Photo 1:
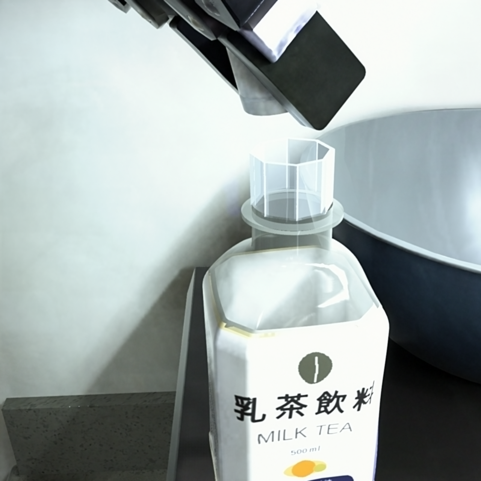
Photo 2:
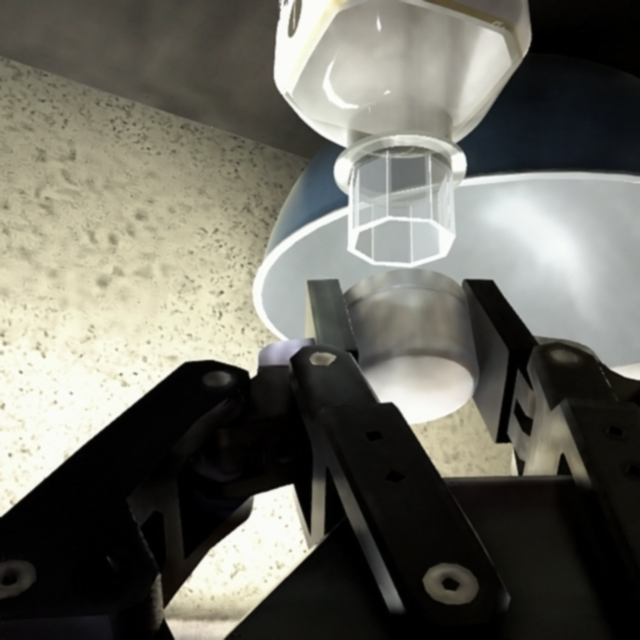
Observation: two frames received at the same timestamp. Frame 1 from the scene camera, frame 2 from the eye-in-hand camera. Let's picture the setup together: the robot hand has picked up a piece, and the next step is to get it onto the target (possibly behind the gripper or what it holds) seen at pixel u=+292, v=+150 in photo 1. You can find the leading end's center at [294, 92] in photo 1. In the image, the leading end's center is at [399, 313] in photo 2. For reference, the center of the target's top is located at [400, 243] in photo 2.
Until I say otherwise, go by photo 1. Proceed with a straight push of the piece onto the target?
Not yet. Swing the piece's rear end 16.6° right and 5.6° away from the camera, pivoting on its leading end. Then guide it straight on.
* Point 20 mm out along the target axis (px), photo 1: [293, 85]
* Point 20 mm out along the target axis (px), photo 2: [401, 320]
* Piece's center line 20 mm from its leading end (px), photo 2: [410, 384]
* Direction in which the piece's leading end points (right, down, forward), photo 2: [-0.05, -0.78, 0.62]
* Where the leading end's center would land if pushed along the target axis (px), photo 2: [398, 243]
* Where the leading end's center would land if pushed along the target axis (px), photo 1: [293, 150]
